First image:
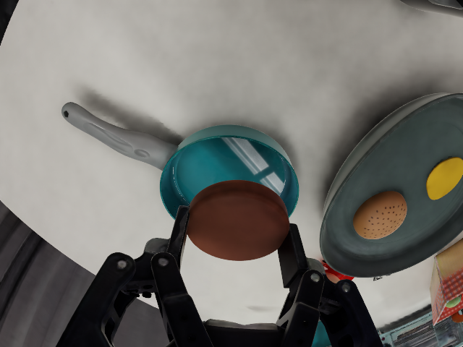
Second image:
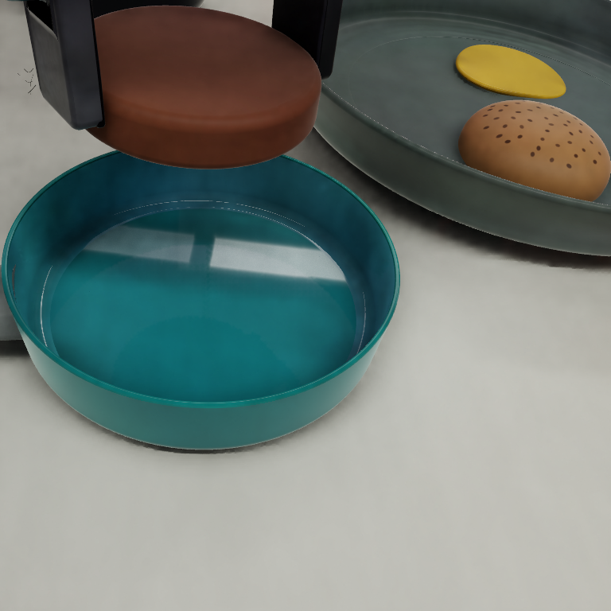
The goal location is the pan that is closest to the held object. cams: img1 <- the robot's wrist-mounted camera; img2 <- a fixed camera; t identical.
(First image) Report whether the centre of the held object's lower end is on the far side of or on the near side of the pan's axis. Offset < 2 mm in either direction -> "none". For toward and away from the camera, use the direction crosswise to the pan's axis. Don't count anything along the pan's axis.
near side
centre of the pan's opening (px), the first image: (228, 199)
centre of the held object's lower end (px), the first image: (238, 217)
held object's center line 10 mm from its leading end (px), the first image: (238, 229)
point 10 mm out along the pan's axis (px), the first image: (227, 207)
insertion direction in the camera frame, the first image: [0.04, -0.59, 0.81]
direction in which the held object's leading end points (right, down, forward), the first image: [0.04, -0.59, 0.80]
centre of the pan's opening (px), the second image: (212, 244)
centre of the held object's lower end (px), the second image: (196, 103)
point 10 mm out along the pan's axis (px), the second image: (213, 218)
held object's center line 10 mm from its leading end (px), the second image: (196, 67)
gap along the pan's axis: 3.5 cm
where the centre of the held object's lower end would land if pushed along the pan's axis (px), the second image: (194, 207)
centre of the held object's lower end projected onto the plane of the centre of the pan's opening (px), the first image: (239, 183)
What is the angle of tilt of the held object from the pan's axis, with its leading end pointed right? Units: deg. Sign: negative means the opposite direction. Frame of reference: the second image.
0
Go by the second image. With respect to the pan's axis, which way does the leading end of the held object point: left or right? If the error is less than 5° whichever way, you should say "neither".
neither
